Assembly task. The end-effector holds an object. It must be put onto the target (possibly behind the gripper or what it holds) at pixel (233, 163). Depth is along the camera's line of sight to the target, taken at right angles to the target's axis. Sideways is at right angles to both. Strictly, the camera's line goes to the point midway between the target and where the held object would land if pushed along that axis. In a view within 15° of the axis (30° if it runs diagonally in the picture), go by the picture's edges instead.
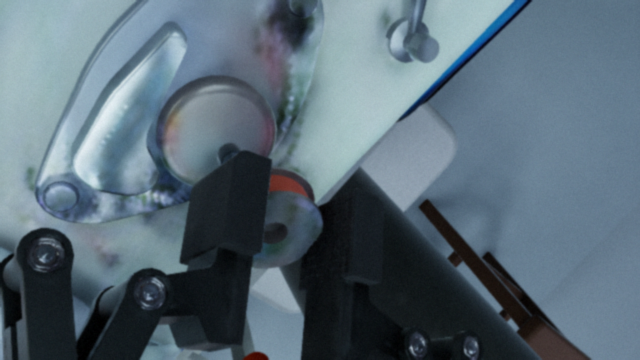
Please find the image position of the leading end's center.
(265, 204)

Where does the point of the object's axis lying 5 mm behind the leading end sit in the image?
(269, 220)

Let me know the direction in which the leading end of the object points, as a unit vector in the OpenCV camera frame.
[-0.22, -0.63, 0.75]

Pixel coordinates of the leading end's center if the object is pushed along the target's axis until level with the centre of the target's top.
(259, 193)

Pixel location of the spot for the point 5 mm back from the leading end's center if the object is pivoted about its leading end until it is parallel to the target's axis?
(272, 216)

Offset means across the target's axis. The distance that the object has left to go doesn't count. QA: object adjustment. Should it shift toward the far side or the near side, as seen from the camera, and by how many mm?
Near side, 9.9 mm

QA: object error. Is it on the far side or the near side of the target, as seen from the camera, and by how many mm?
Far side, 9.9 mm

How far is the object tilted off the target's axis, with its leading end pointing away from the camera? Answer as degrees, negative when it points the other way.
-8

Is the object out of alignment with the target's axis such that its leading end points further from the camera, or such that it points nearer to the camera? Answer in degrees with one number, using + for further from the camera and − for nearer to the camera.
-8

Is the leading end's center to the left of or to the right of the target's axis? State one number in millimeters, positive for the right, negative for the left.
+1.6

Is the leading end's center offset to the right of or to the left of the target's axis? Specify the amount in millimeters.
Right, 1.6 mm

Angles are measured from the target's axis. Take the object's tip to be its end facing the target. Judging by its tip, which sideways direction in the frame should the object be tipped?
Left

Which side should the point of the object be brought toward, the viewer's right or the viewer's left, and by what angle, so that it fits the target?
The viewer's left, 11°
